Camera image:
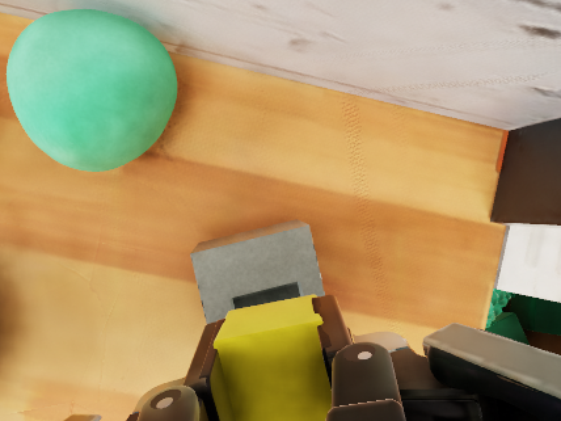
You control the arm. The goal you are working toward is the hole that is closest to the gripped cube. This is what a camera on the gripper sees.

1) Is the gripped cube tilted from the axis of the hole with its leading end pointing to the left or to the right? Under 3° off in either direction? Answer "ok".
right
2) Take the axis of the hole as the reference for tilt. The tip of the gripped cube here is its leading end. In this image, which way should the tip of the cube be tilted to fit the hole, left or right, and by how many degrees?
Left, 6 degrees
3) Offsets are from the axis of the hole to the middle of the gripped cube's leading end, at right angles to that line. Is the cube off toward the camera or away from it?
toward
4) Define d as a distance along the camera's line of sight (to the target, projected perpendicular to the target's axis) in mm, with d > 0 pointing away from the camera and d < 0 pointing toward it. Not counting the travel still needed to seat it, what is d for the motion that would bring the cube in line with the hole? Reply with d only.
6
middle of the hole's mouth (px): [273, 324]
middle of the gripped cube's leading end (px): [280, 345]
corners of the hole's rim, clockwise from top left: [229, 298], [300, 280], [316, 350], [245, 369]
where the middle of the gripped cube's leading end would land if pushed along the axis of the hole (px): [271, 309]
